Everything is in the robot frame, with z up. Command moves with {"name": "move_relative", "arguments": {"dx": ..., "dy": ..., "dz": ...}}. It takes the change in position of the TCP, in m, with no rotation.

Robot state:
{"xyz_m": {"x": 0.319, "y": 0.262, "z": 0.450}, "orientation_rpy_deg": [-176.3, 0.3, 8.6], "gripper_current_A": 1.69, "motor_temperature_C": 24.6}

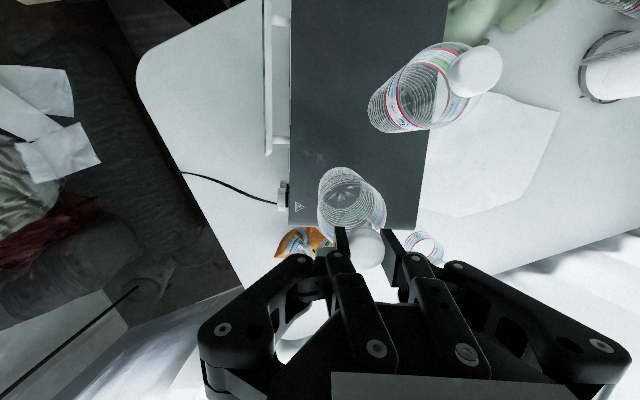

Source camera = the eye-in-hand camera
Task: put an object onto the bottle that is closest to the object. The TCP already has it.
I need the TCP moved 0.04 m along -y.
{"name": "move_relative", "arguments": {"dx": 0.000, "dy": -0.040, "dz": 0.000}}
